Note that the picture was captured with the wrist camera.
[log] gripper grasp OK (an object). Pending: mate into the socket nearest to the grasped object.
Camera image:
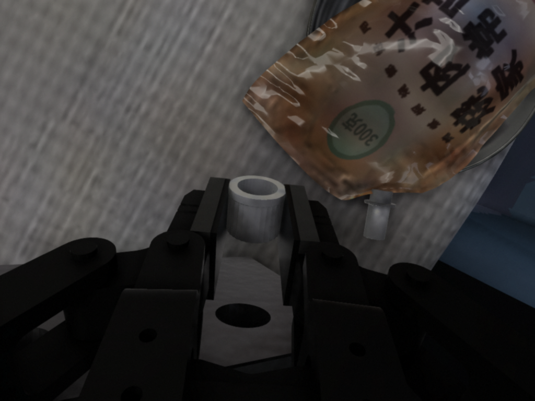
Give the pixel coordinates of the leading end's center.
(253, 229)
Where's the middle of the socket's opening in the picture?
(243, 314)
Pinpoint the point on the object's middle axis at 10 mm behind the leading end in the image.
(255, 204)
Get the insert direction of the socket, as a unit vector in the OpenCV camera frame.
[-0.11, 0.99, 0.10]
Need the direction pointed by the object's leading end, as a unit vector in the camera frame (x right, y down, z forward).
[-0.11, 0.89, 0.44]
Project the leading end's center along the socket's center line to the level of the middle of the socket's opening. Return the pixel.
(243, 314)
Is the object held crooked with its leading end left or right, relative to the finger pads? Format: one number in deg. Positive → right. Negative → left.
-1
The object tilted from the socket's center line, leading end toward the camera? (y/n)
No
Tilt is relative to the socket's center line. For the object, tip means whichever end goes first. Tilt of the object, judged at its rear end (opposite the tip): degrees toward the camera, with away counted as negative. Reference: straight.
20°
